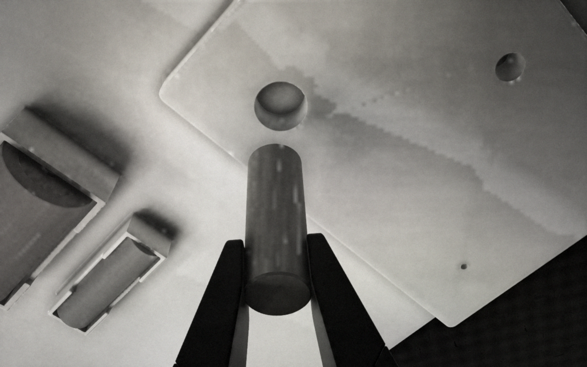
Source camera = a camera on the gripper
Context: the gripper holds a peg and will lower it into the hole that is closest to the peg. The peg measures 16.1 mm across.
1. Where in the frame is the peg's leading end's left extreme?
(247,164)
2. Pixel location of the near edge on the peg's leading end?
(274,142)
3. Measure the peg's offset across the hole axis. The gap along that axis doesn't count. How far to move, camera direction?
11 mm toward the camera.
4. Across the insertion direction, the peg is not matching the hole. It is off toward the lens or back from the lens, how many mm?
Back from the lens, 11 mm.
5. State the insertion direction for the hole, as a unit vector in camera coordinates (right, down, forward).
[-0.03, -0.50, 0.87]
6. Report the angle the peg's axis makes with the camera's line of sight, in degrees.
38 deg
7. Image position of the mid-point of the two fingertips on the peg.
(269,247)
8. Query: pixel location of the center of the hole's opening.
(280,106)
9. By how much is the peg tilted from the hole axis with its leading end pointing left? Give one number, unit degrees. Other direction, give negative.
1
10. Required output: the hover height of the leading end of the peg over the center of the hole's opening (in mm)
19 mm
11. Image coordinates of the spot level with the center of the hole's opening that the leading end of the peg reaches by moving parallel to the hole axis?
(274,137)
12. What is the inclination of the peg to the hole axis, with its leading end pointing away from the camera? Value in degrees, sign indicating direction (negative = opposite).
-10
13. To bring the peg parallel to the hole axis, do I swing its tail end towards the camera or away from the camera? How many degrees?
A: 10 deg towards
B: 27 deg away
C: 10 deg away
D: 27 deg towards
A
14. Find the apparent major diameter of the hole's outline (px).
52 px
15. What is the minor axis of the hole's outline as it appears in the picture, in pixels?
48 px
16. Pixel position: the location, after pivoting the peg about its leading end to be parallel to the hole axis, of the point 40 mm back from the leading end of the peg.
(274,243)
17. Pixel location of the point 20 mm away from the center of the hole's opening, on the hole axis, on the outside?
(281,133)
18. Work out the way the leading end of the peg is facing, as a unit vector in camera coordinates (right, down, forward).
[-0.04, -0.65, 0.76]
